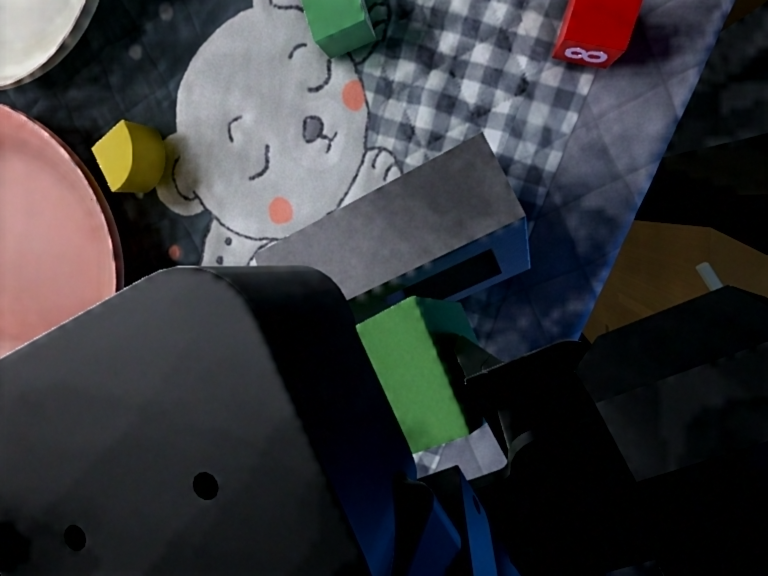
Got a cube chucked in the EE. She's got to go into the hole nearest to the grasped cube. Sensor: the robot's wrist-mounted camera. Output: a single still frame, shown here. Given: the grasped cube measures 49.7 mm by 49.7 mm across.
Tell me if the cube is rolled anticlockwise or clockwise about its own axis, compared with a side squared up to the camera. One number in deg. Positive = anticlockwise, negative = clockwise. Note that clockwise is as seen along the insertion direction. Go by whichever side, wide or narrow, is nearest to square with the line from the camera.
27
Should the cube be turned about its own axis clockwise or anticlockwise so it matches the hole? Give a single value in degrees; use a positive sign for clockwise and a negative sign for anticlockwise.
11
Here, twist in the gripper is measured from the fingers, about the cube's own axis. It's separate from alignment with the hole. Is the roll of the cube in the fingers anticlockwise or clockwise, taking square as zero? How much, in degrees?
Anticlockwise, 12°
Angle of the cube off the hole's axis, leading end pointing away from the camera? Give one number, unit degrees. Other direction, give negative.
0
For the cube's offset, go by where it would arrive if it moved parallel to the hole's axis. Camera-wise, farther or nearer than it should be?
Nearer
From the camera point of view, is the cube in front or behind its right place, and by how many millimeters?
In front, 19.1 mm
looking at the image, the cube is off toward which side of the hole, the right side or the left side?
the left side
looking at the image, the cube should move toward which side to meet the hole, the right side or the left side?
the right side
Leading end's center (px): [390, 324]
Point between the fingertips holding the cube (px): [404, 372]
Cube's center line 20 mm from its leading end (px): [407, 368]
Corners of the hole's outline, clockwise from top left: [379, 299], [492, 247], [502, 273], [412, 313]
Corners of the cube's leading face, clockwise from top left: [310, 349], [412, 295], [460, 301], [374, 344]
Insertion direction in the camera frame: [-0.34, -0.90, 0.28]
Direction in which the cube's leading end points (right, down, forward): [-0.35, -0.89, 0.28]
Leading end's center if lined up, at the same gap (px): [455, 307]
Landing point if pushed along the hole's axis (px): [381, 300]
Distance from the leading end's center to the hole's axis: 35.2 mm
